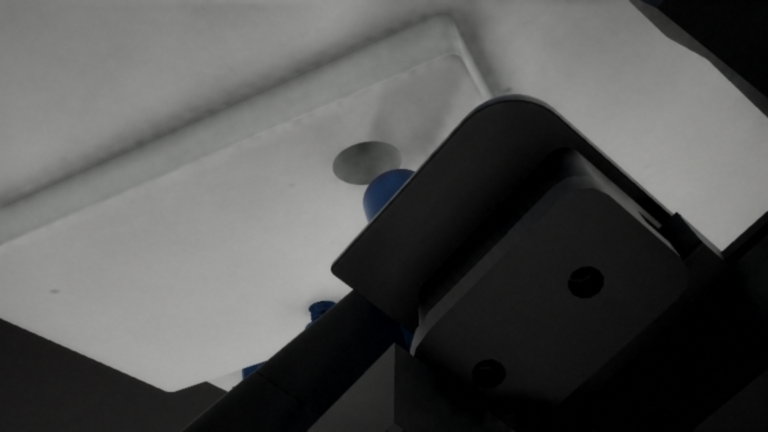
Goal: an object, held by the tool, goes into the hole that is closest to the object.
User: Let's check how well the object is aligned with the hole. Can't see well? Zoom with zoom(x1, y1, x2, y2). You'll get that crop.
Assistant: zoom(290, 90, 490, 290)
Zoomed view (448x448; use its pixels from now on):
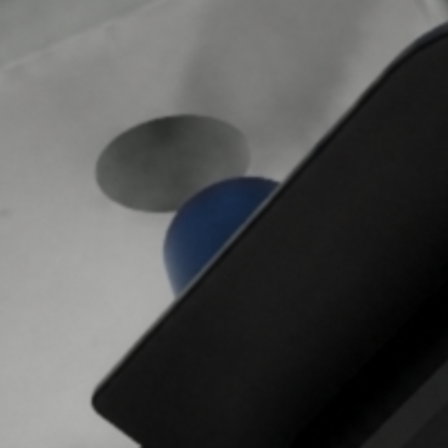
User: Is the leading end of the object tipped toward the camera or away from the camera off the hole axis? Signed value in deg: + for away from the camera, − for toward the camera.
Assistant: 24
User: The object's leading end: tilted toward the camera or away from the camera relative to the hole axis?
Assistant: Away
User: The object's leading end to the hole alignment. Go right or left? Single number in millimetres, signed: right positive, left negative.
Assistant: -5
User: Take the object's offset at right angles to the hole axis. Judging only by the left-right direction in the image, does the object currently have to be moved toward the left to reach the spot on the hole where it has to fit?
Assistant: Yes
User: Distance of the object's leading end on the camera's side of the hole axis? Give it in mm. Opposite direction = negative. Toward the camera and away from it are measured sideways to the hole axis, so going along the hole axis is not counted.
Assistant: 2
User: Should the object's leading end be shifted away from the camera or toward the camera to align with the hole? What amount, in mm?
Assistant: 2 mm away
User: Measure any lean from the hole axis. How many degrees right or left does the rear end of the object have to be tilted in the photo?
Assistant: 5° left.
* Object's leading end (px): (239, 243)
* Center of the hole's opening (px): (174, 166)
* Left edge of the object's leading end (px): (163, 262)
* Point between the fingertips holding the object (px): (299, 357)
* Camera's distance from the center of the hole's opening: 19.1 cm
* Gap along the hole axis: 13 mm
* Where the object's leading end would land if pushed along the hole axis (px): (220, 147)
